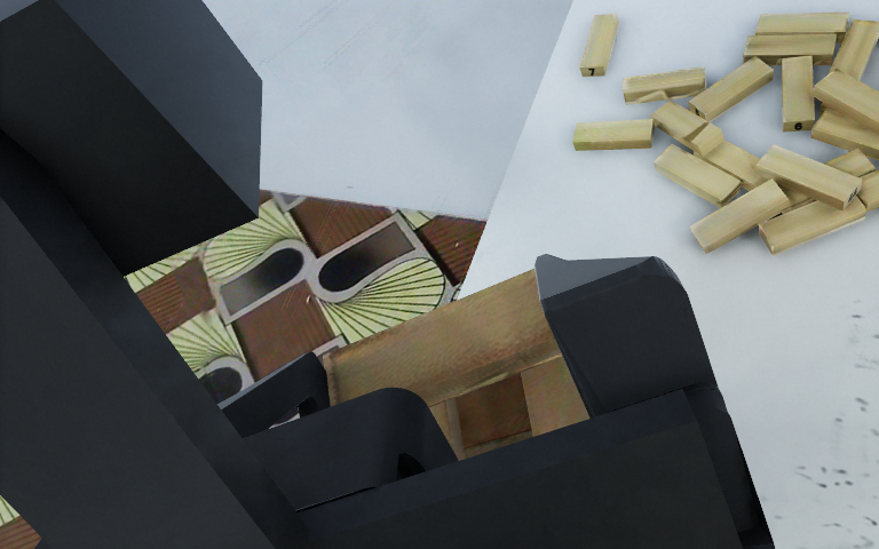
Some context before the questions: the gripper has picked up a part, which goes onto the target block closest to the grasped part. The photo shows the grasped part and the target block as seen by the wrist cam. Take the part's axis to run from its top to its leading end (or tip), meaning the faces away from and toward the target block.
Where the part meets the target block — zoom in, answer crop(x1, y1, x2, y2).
crop(250, 209, 590, 549)
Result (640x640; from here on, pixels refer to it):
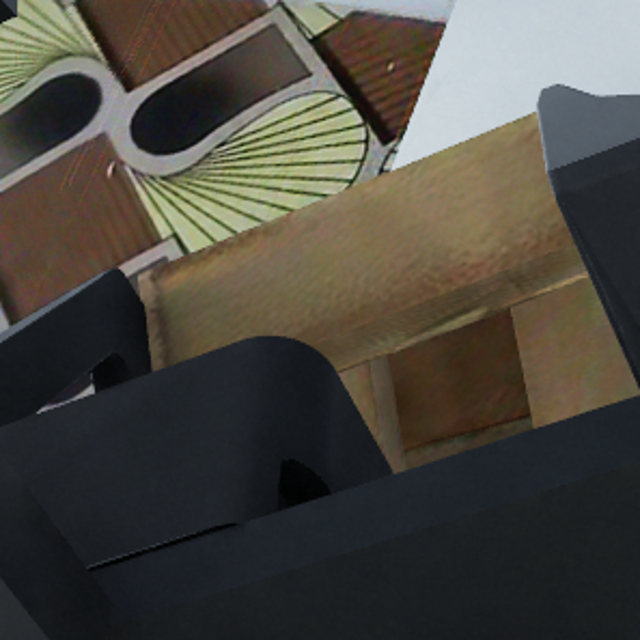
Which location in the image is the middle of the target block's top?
(462, 370)
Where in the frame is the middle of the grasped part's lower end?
(383, 285)
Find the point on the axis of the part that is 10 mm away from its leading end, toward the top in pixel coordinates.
(359, 260)
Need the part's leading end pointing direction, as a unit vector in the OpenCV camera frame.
[0.37, 0.47, 0.80]
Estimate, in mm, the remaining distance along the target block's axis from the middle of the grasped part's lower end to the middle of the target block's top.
46 mm
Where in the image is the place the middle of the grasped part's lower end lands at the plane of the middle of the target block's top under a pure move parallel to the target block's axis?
(472, 380)
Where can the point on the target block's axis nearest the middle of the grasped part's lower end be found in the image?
(372, 274)
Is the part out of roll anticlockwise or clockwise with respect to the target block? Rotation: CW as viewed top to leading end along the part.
Anticlockwise
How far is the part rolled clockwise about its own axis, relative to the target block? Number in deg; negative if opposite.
-5
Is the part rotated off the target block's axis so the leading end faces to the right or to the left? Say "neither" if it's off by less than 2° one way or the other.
neither
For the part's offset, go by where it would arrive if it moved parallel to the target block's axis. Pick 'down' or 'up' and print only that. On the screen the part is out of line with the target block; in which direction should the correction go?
up
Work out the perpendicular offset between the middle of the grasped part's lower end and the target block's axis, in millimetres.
3 mm
